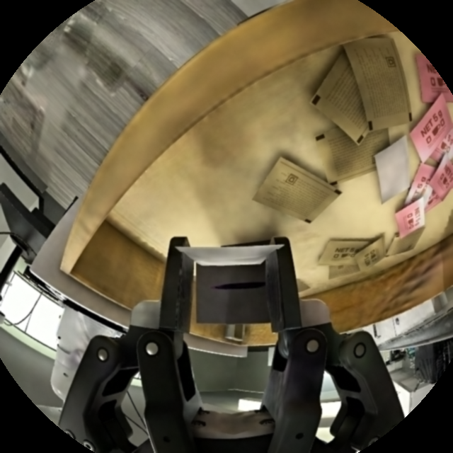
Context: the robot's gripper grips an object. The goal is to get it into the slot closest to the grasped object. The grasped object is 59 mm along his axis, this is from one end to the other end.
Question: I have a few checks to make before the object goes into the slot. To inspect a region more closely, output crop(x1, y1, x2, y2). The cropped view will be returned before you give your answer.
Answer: crop(110, 170, 300, 360)
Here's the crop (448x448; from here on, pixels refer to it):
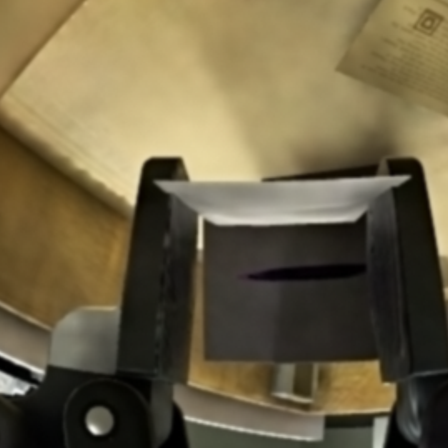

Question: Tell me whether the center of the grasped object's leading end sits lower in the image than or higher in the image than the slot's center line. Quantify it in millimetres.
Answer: higher, 10.3 mm

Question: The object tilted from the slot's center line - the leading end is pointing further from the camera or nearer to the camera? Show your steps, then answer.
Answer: Leading end at (287, 223)
50 mm back along its center line: (279, 192)
If it were straight, that would be at (201, 171)
The difference has a component of 74.0 px nearer to the camera
At about 5.31 px/mm, that's 74.0 / 5.31 = 13.9 mm
Its back end leans asin(13.9 / 50) = 16° that way, so its leading end points further from the camera
Answer: further

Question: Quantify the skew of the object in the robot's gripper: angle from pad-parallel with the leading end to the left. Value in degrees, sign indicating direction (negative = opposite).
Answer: -3

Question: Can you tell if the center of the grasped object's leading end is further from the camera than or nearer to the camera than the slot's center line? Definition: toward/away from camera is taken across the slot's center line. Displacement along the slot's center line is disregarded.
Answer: further

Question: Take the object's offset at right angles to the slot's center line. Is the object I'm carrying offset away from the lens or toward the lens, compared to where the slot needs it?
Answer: It's offset away from the lens.

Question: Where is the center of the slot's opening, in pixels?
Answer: (309, 272)

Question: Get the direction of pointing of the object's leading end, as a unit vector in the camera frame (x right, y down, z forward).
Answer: [0.05, 0.31, 0.95]

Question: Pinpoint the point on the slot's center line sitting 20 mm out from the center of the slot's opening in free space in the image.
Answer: (289, 267)

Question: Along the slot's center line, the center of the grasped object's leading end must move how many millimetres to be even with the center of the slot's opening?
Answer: Can't tell exactly from nearly end-on: about 0 to 13 mm. A side view would settle it.

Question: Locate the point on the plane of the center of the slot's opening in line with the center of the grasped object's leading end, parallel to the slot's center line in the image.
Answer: (296, 229)

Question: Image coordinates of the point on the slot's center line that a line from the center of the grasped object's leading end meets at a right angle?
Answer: (300, 270)

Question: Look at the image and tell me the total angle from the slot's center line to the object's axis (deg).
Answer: 16 deg
